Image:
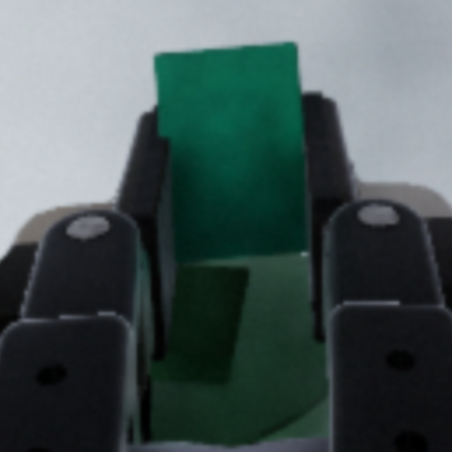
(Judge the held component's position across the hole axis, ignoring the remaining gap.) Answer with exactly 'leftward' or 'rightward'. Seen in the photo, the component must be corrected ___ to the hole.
leftward
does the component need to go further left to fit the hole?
yes
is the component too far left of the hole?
no
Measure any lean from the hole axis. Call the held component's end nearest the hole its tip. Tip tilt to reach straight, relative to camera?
16.5° away from the camera.
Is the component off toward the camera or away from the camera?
away from the camera
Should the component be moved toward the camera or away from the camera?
toward the camera
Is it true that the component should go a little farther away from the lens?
No
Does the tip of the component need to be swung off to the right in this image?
No.
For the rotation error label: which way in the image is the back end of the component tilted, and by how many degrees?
Left, 3.9°
